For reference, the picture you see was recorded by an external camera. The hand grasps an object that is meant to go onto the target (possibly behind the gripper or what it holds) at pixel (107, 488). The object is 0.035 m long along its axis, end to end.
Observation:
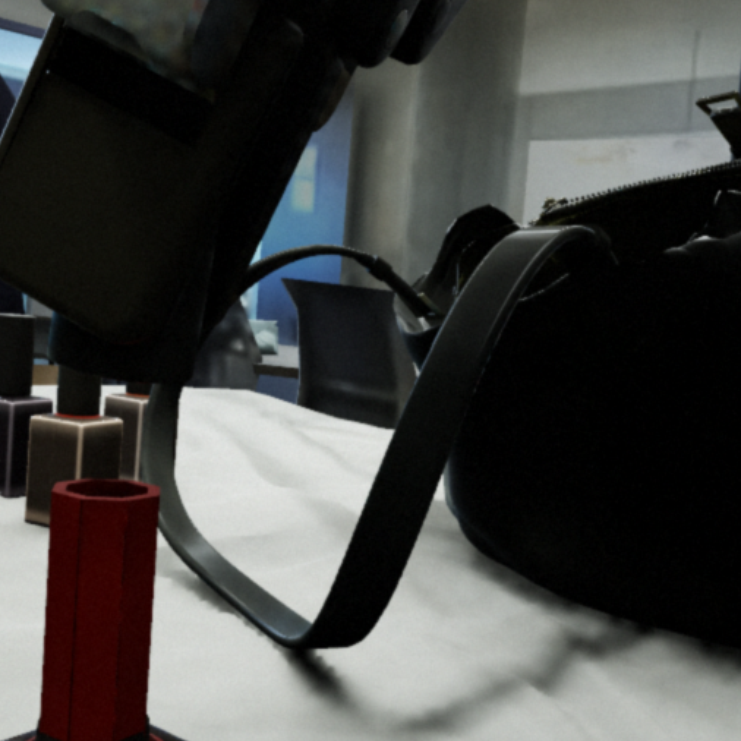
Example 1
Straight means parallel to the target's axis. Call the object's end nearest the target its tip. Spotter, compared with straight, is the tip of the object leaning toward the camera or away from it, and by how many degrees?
Away from the camera, 6°

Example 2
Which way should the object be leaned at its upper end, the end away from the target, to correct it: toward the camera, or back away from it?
Back away from it

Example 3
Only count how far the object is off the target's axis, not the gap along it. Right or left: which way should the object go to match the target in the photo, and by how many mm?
Left, 0.6 mm

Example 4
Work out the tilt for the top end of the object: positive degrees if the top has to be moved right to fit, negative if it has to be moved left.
-5°

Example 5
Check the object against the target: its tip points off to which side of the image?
Left

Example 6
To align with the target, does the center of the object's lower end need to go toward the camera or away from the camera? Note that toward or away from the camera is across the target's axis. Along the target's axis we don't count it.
Toward

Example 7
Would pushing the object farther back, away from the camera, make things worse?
Yes

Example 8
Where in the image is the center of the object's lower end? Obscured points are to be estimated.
(120, 366)

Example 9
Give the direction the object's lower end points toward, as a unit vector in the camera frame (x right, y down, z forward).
[-0.20, 0.96, 0.17]

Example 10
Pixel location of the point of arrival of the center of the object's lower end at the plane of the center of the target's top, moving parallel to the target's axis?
(113, 482)
